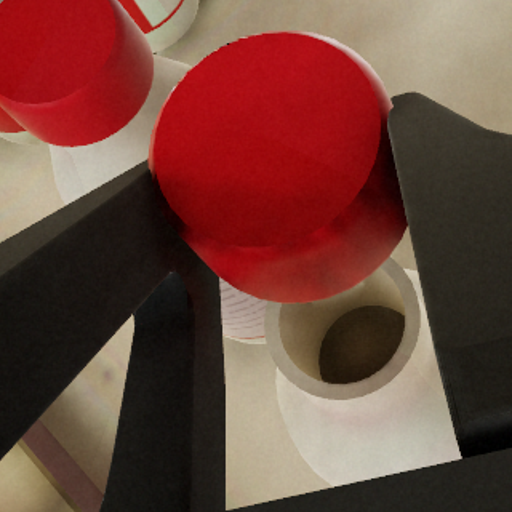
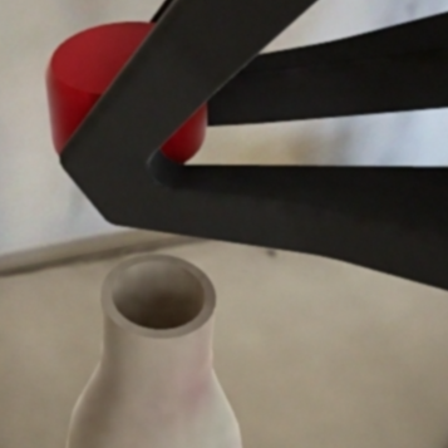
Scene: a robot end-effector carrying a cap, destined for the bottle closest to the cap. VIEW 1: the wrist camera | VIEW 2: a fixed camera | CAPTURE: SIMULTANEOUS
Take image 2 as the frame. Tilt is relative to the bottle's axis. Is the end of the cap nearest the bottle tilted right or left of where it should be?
right
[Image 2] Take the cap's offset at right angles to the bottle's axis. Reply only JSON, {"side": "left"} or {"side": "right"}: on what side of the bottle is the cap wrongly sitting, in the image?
{"side": "left"}
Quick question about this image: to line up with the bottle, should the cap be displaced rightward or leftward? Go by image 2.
It should be displaced rightward.
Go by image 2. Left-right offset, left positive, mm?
5.5 mm
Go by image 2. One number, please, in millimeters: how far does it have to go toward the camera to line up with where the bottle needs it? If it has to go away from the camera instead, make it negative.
+4.0 mm
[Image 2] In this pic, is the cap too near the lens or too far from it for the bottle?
Too far
